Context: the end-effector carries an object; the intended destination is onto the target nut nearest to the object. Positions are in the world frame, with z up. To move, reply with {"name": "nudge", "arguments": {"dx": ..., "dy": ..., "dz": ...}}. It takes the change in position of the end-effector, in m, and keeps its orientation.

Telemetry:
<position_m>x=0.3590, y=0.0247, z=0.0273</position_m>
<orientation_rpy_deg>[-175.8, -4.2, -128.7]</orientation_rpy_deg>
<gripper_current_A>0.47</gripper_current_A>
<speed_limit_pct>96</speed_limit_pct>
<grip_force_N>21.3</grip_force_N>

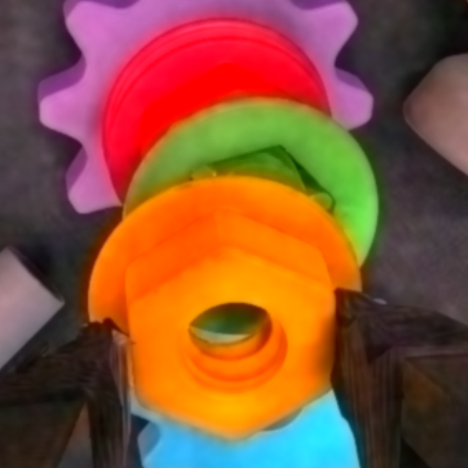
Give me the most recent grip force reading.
21.3 N

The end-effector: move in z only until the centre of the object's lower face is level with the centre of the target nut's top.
{"name": "nudge", "arguments": {"dx": 0.0000, "dy": 0.0000, "dz": -0.0109}}

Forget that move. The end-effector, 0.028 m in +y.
{"name": "nudge", "arguments": {"dx": 0.0000, "dy": 0.0280, "dz": 0.0000}}
